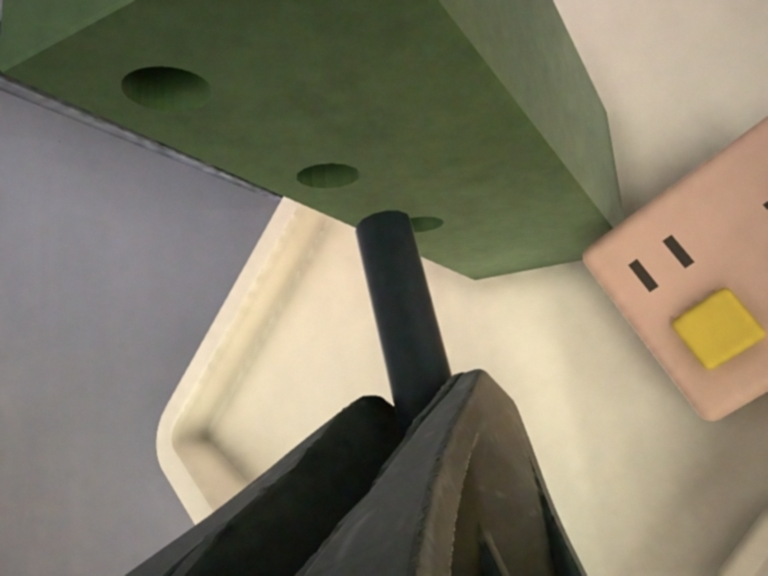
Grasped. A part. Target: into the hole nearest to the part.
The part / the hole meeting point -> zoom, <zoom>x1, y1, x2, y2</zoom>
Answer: <zoom>230, 120, 570, 460</zoom>
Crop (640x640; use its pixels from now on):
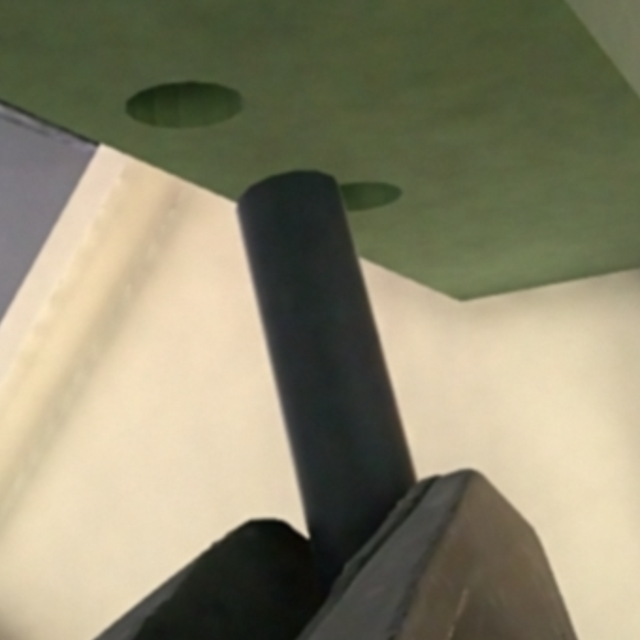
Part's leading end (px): (287, 198)
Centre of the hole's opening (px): (185, 106)
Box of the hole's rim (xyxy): [125, 81, 245, 128]
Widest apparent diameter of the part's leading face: 107 px
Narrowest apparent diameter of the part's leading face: 51 px
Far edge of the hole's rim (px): (189, 128)
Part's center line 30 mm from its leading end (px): (363, 507)
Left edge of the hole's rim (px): (124, 110)
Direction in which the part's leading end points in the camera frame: [-0.21, -0.89, 0.40]
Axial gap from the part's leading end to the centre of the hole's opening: 10.5 mm
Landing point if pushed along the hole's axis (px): (279, 92)
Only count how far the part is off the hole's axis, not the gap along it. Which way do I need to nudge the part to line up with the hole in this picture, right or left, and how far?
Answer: Left, 9.0 mm
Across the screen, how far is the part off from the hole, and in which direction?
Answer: 9.0 mm to the right
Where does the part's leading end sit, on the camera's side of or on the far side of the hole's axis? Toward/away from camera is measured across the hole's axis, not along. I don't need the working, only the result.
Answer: Camera's side
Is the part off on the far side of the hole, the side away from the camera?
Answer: No
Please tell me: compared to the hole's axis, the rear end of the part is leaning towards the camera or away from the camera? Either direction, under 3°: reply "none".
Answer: Towards
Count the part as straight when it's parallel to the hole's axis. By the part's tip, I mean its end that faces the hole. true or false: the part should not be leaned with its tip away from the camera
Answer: true
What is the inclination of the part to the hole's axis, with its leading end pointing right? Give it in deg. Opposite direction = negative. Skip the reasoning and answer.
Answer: -8
